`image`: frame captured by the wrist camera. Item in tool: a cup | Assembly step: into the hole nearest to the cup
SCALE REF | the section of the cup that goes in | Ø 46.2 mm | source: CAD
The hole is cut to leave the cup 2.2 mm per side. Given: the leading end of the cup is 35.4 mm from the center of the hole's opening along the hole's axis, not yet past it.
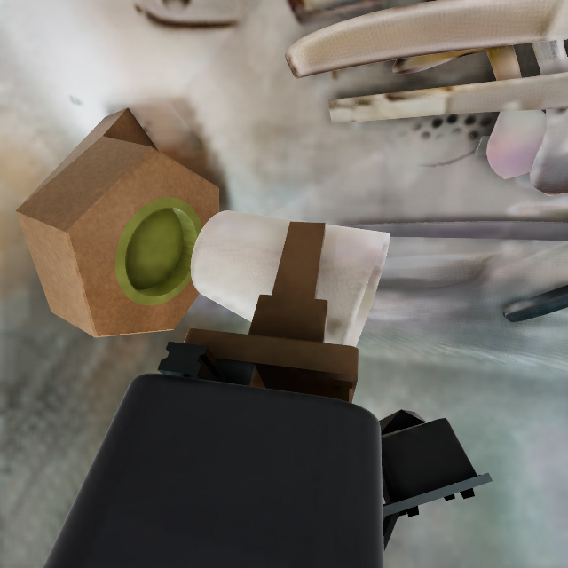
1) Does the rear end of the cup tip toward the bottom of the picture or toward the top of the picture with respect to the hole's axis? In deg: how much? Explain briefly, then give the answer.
Leading end at (219, 253)
50 mm back along its center line: (310, 284)
If it were straight, that would be at (308, 285)
The difference has a component of 1.8 px toward the top of the picture
At about 2.24 px/mm, that's 1.8 / 2.24 = 0.8 mm
Its rear end leans asin(0.8 / 50) = 1° that way, so its leading end points toward the bottom of the picture
So: up, 1°
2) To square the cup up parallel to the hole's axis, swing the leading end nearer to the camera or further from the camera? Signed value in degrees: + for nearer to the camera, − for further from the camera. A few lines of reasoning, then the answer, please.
If it were straight, the cup would be seen about 55° from end-on
It's seen about 58° from end-on
Its rear end leans 58 - 55 = 3° further from the camera, so its leading end points nearer to the camera
So: -3
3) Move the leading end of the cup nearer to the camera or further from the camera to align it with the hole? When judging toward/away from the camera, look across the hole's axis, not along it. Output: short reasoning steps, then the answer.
Leading end at (219, 253), hole at (165, 253)
Gap along the axis ≈ 35.4 mm
Pushed straight in, it lands at (167, 235)
Its miss has a component of 4.8 px nearer to the camera
Scale that way ≈ 1.34 px/mm
Offset = 4.8 / 1.34 = 3.6 mm
So: further
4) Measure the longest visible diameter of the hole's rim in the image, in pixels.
92 px
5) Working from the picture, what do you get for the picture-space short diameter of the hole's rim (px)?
67 px
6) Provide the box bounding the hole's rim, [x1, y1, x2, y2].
[125, 207, 197, 296]
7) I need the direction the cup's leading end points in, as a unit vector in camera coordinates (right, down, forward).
[-0.89, -0.31, 0.33]
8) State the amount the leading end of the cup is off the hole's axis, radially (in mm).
10.3 mm
